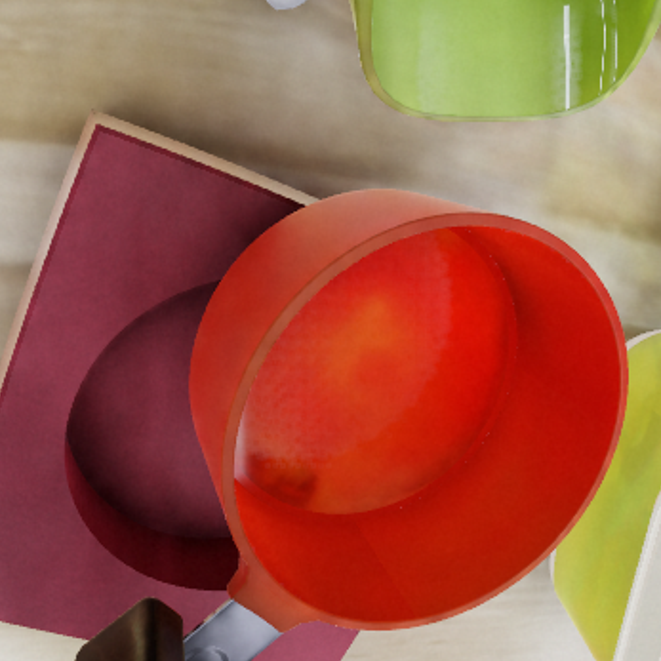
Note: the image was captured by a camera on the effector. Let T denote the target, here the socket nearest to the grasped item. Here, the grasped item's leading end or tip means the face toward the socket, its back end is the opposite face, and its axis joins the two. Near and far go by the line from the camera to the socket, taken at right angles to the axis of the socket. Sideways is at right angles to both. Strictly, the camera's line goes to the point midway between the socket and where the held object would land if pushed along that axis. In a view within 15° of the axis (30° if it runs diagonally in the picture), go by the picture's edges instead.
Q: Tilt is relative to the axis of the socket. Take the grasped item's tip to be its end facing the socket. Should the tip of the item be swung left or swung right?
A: It should be swung right.
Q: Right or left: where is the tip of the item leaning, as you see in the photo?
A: left
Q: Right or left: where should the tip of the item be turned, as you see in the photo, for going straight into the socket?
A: right
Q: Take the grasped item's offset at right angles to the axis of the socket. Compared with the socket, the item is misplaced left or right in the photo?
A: Right
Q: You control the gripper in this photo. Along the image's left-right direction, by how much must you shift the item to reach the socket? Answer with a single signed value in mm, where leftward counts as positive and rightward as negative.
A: +28.9 mm
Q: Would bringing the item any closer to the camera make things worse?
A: Yes
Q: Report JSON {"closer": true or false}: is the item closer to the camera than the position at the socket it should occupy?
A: {"closer": true}
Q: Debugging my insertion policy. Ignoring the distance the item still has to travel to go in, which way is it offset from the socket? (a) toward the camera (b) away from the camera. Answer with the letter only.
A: a
